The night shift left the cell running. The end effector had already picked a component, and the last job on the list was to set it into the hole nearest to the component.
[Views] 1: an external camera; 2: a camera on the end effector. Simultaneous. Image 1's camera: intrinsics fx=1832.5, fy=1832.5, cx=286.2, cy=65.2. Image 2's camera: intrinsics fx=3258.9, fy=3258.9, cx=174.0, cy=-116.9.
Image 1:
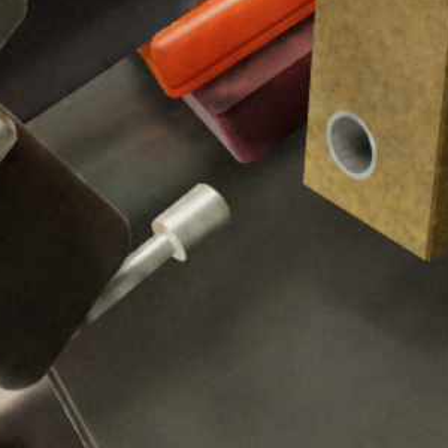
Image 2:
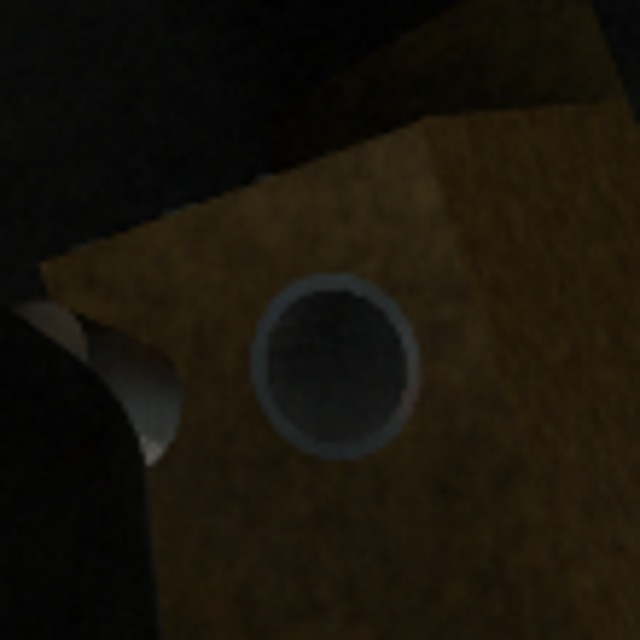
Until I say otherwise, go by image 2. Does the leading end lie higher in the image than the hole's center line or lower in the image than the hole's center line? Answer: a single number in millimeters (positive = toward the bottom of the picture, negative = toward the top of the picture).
-0.2
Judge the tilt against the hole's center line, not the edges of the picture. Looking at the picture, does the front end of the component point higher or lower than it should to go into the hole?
lower
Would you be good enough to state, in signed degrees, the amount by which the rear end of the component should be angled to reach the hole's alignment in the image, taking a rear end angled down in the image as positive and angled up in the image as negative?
+20°
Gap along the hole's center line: 20.8 mm
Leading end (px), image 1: (215, 201)
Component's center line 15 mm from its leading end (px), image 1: (116, 284)
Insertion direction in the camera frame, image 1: [0.74, -0.28, 0.61]
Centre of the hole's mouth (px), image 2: (335, 366)
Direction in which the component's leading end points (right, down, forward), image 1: [0.71, -0.57, 0.42]
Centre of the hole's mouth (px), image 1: (351, 145)
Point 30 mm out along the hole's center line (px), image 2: (11, 445)
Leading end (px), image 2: (130, 410)
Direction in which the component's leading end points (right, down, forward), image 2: [0.54, 0.34, 0.77]
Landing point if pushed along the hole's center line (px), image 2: (340, 360)
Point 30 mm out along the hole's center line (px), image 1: (153, 229)
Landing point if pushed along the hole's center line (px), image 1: (349, 145)
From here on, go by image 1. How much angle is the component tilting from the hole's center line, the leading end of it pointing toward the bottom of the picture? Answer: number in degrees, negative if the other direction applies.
-15
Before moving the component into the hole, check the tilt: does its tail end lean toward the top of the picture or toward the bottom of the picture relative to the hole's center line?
Down
